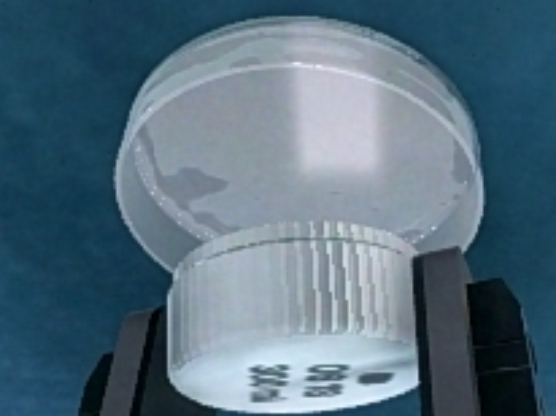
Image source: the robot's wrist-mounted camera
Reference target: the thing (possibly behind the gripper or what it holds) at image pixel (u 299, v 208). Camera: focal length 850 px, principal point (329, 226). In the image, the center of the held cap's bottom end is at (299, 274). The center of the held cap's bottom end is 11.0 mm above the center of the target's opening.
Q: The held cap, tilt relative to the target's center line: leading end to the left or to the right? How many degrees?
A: 7 degrees left
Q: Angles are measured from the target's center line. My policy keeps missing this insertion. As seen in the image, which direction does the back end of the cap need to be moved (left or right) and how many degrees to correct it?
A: Left, 7 degrees
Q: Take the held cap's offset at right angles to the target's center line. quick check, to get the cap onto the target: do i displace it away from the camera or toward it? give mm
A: toward the camera, 3.4 mm
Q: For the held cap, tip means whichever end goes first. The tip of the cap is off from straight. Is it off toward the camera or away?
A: toward
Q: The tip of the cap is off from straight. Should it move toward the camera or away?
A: away
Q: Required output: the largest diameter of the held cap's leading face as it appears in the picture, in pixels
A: 248
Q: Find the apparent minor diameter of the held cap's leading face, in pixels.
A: 97
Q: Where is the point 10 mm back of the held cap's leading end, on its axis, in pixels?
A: (302, 334)
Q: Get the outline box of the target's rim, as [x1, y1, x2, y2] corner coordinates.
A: [124, 68, 478, 311]
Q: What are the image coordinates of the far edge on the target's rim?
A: (291, 310)
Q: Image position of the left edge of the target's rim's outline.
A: (120, 194)
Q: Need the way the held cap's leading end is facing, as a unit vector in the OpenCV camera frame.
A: [-0.07, -0.90, 0.44]
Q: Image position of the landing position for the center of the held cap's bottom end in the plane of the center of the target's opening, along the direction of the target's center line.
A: (303, 222)
